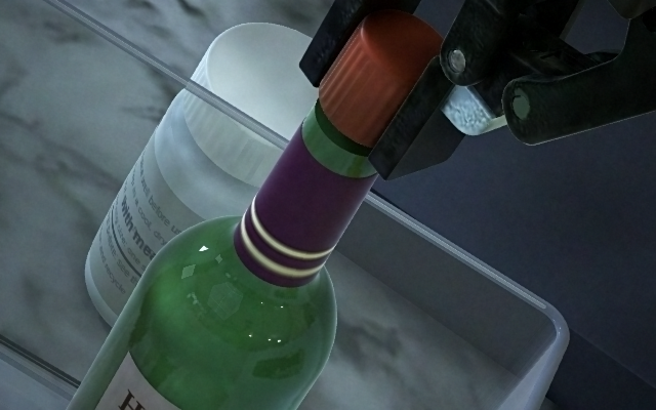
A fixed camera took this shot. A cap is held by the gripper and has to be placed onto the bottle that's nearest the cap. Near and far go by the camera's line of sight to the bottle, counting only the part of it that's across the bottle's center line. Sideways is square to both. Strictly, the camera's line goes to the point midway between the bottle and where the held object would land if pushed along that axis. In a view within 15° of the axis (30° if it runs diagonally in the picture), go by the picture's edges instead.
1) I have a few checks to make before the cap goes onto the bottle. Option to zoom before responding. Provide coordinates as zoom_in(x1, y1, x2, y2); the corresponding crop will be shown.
zoom_in(260, 10, 440, 190)
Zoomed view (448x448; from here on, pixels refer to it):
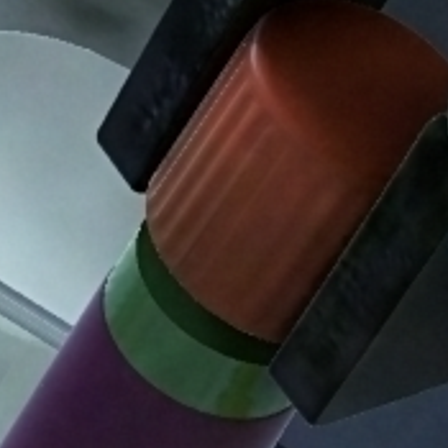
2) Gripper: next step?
Tilt the cap's rear end 2° to the left and 3° nearer to the camera, pivoting on its leading end. Shift the cap 2 mm nearer to the camera. Then push it straight on.
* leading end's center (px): (262,248)
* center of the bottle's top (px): (240,278)
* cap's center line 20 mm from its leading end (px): (363,103)
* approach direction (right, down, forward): [-0.39, 0.61, 0.69]
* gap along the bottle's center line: 3 mm
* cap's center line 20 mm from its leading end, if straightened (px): (352,104)
